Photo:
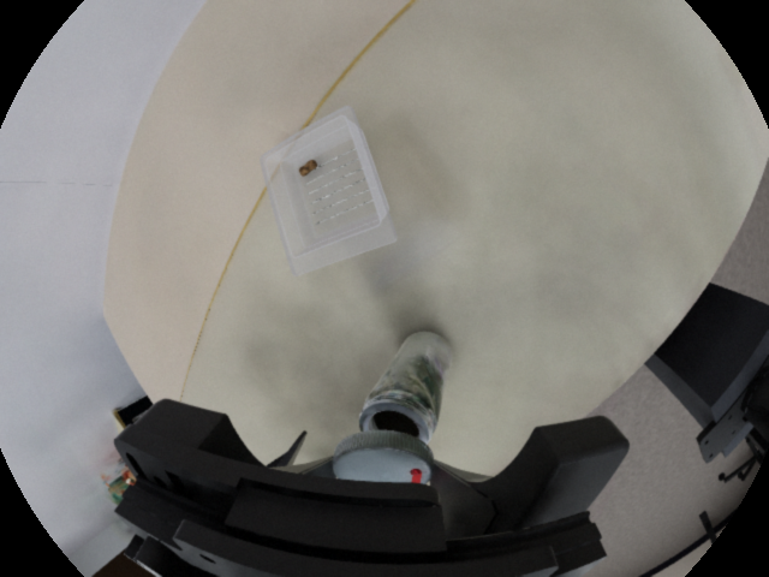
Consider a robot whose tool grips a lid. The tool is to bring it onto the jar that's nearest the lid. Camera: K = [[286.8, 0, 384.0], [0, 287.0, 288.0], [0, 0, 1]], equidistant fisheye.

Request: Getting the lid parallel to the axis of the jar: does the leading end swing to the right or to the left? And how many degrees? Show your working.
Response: Leading end at (383, 458)
10 mm back along its center line: (382, 473)
If it were straight, that would be at (377, 471)
The difference has a component of 5.7 px to the right
At about 1.96 px/mm, that's 5.7 / 1.96 = 2.9 mm
Its back end leans asin(2.9 / 10) = 17° that way, so its leading end points to the left
Answer: right, 17°
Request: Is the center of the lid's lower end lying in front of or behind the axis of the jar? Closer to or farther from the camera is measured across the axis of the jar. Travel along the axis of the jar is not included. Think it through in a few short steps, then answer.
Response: Leading end at (383, 458), jar at (393, 431)
Gap along the axis ≈ 25.3 mm
Pushed straight on, it lands at (396, 430)
Its miss has a component of 3.0 px toward the viewer
Scale that way ≈ 1.17 px/mm
Offset = 3.0 / 1.17 = 2.6 mm
Answer: in front
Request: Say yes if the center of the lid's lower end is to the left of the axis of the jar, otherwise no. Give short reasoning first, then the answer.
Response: Leading end at (383, 458), jar at (393, 431)
Gap along the axis ≈ 25.3 mm
Pushed straight on, it lands at (396, 430)
Its miss has a component of 2.5 px to the right
Scale that way ≈ 1.65 px/mm
Offset = 2.5 / 1.65 = 1.5 mm
Answer: no
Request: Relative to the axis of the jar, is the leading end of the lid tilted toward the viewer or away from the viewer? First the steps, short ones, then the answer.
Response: Leading end at (383, 458)
10 mm back along its center line: (382, 473)
If it were straight, that would be at (377, 471)
The difference has a component of 1.1 px away from the viewer
At about 1.15 px/mm, that's 1.1 / 1.15 = 1.0 mm
Its back end leans asin(1.0 / 10) = 6° that way, so its leading end points toward the viewer
Answer: toward
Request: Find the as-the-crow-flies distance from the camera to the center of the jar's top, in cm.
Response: 18.0 cm
